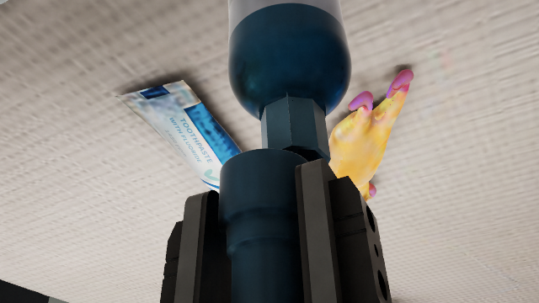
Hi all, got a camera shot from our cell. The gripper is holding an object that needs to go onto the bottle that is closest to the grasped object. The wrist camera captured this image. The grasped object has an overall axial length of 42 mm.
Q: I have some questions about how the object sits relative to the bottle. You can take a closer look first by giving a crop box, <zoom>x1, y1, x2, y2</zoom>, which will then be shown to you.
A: <zoom>130, 53, 380, 303</zoom>
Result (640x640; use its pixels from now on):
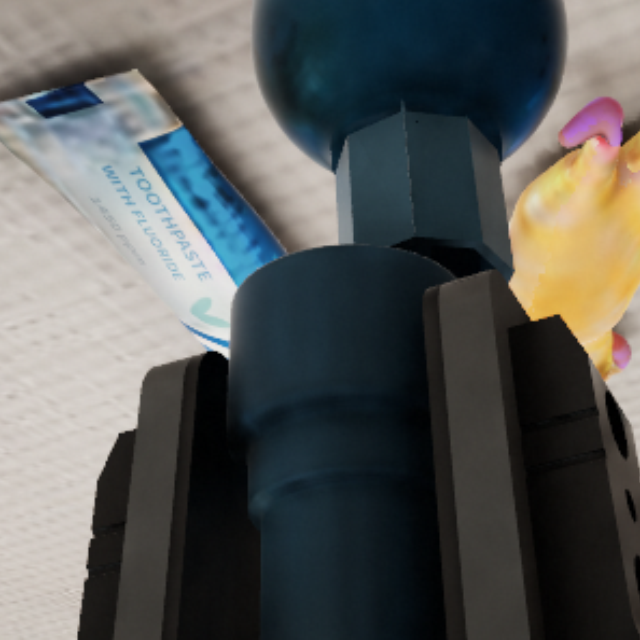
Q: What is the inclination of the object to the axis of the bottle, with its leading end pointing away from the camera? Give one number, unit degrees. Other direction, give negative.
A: 0
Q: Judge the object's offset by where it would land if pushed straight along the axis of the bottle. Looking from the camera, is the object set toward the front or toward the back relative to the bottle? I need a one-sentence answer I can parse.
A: It is set toward the front.
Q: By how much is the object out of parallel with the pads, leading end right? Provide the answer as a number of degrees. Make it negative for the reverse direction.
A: 0
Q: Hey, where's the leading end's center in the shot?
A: [349, 303]
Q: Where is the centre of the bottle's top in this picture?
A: [427, 284]
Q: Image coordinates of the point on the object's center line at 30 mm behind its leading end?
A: [366, 579]
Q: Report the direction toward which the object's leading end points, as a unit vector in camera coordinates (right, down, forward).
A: [-0.06, -0.83, 0.56]
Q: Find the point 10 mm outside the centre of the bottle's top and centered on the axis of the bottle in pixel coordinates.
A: [433, 365]
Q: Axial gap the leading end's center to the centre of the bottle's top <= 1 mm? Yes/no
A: No
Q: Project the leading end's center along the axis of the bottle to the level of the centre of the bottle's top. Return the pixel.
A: [348, 272]
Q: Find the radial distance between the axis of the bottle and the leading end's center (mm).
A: 9.1 mm
